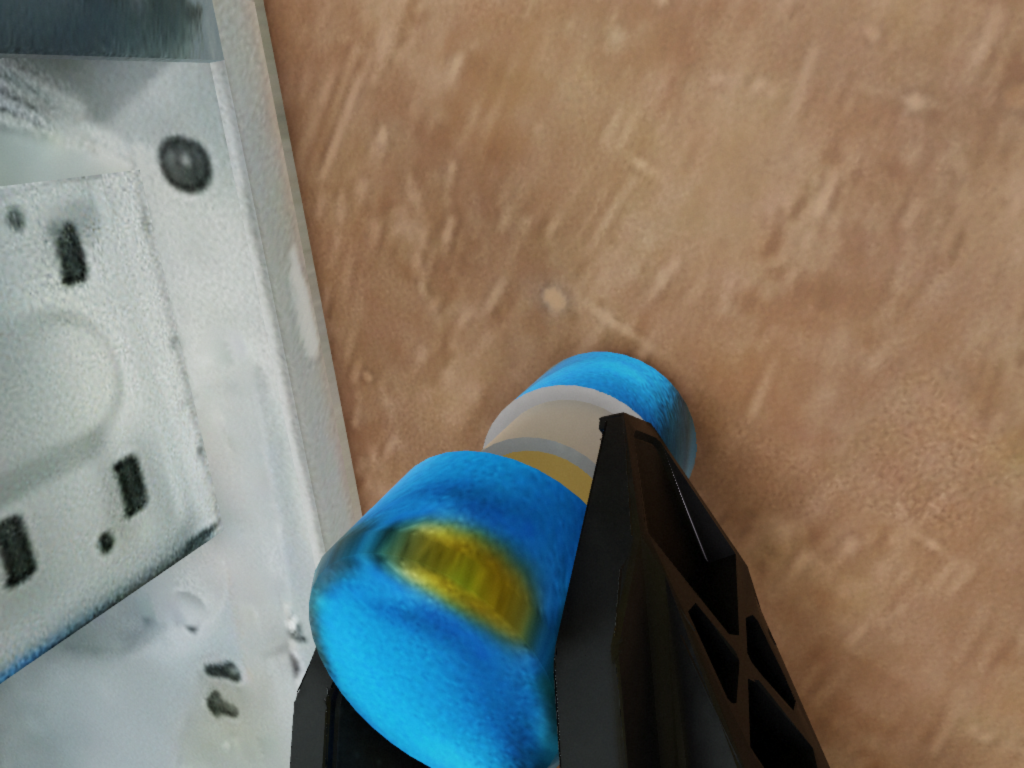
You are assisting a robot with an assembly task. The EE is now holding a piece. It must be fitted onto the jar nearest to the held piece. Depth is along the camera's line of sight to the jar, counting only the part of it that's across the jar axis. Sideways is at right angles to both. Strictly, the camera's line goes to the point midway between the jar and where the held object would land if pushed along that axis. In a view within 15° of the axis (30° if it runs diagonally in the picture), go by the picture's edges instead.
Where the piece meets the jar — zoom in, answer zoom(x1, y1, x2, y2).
zoom(320, 190, 880, 750)
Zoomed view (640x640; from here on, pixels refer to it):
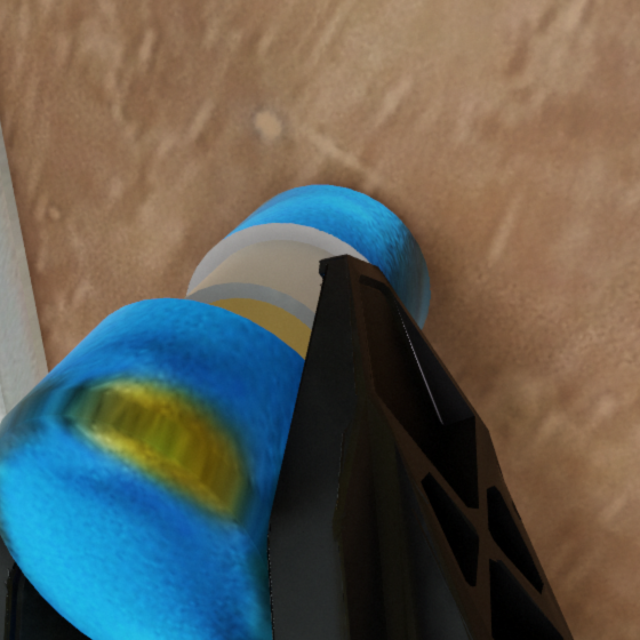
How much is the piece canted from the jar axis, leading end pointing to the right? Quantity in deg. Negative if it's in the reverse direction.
0
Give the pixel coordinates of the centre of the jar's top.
(250, 384)
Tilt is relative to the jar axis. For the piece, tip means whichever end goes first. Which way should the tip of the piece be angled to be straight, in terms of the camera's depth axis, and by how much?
Away from the camera, 14°
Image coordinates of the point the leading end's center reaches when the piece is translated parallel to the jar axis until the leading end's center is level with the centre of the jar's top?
(276, 353)
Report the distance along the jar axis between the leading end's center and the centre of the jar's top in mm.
20.2 mm
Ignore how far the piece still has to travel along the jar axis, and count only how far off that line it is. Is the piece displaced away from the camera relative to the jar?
No
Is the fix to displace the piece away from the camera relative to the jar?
Yes
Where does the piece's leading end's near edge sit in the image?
(288, 337)
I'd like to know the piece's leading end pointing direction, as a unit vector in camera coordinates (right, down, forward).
[0.46, -0.46, 0.76]
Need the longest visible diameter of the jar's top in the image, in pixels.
220
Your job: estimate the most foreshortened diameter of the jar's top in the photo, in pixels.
184
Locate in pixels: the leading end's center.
(217, 430)
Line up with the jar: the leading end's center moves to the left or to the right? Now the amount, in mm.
0.2 mm left
